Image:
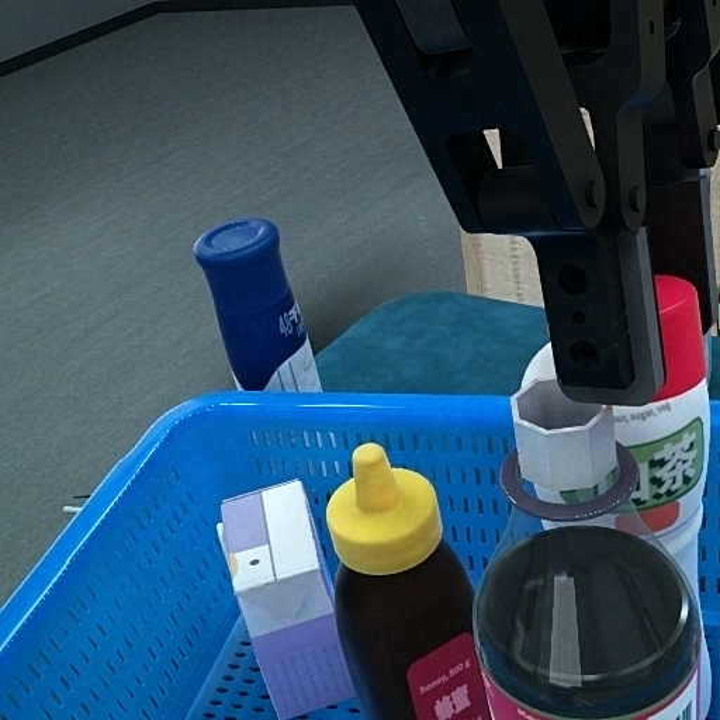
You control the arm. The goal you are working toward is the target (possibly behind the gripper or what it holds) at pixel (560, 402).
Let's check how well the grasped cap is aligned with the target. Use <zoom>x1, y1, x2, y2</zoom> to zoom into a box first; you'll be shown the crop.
<zoom>420, 200, 720, 500</zoom>
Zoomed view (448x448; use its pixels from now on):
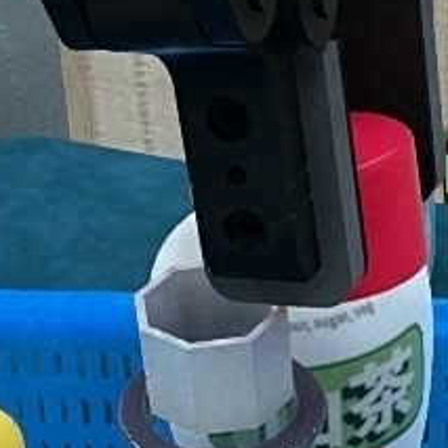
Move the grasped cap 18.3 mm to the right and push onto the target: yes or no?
No. That move goes the wrong way. Swing the grasped cap's tail end 5 degrees to the right and 11 degrees nearer to the camera, pivoting on its bottom. Move the grasped cap 18.3 mm to the left. Then guide it straight on.
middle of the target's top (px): [209, 302]
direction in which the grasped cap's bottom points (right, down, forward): [0.24, 0.91, 0.33]
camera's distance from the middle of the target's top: 23.0 cm
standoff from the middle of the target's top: 5.8 mm
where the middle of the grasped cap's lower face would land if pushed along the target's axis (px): [327, 293]
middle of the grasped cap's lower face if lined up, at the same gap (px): [205, 272]
